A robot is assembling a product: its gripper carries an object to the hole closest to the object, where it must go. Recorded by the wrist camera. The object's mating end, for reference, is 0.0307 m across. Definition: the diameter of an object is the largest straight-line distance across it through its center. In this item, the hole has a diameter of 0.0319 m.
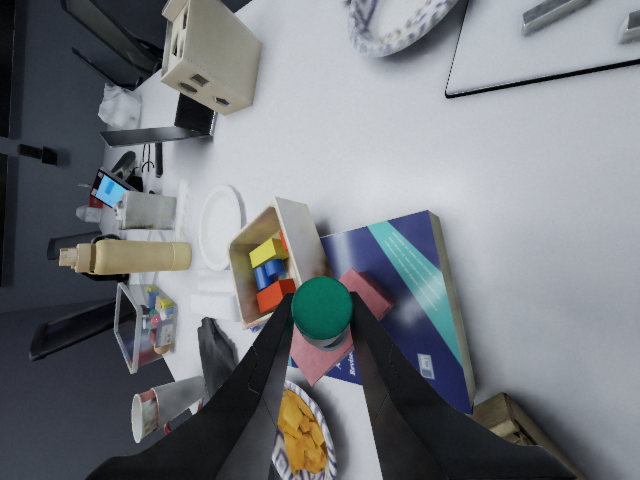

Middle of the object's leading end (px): [320, 323]
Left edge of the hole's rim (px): [309, 326]
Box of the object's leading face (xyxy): [299, 302, 341, 347]
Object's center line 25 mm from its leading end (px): [320, 316]
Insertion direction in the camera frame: [0.21, 0.41, 0.89]
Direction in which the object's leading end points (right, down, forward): [0.00, 0.53, 0.85]
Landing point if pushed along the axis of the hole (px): [326, 324]
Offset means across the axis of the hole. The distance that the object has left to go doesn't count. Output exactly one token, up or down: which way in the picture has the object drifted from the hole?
up
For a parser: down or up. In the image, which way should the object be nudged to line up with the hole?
down
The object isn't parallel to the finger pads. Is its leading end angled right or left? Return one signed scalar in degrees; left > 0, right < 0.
-1
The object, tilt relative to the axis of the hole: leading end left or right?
Left
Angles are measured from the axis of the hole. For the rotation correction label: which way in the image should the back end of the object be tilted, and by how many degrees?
Left, 12°
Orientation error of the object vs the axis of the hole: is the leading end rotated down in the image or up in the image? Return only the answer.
Down
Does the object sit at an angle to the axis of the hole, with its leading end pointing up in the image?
No
